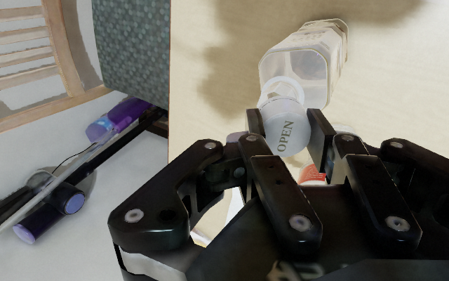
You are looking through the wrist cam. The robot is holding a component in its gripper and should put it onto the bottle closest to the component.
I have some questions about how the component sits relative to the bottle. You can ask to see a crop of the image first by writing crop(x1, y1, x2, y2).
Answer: crop(240, 50, 350, 160)
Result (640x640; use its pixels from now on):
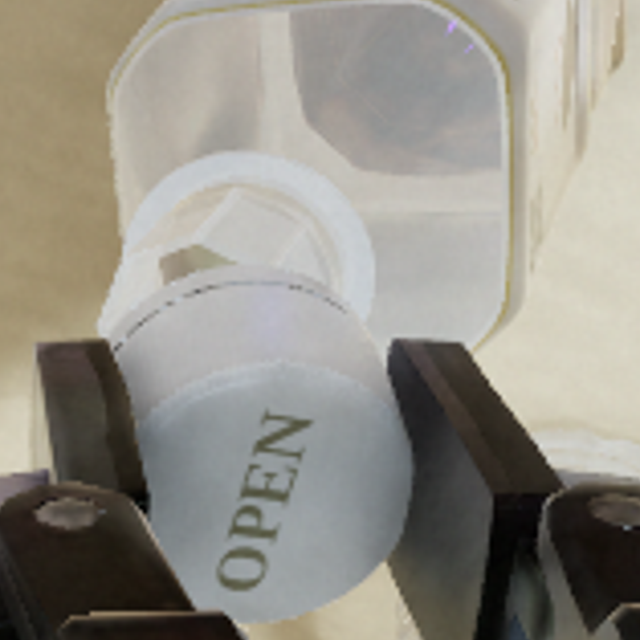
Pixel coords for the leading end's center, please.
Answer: (231, 399)
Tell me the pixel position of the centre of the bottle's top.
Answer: (199, 335)
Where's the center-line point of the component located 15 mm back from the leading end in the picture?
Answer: (253, 470)
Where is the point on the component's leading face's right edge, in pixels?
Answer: (378, 399)
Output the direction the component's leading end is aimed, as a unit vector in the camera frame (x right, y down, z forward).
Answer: [0.02, -0.53, 0.84]
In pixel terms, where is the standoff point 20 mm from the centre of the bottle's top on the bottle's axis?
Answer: (146, 404)
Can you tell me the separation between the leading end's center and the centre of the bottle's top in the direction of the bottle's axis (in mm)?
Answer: 21.0
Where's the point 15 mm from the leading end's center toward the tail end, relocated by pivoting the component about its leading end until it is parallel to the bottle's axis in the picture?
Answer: (190, 460)
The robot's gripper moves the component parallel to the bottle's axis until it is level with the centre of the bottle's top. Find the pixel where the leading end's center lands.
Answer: (282, 325)
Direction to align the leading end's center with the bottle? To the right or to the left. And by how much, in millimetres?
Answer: 9.7 mm left
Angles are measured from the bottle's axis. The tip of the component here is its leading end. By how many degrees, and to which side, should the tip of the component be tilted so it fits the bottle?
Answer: 24.2° to the right
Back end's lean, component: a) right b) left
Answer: a
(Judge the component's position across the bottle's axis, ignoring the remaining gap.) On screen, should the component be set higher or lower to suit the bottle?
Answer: lower
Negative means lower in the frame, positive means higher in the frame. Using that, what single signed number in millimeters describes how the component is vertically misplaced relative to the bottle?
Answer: +3.2 mm
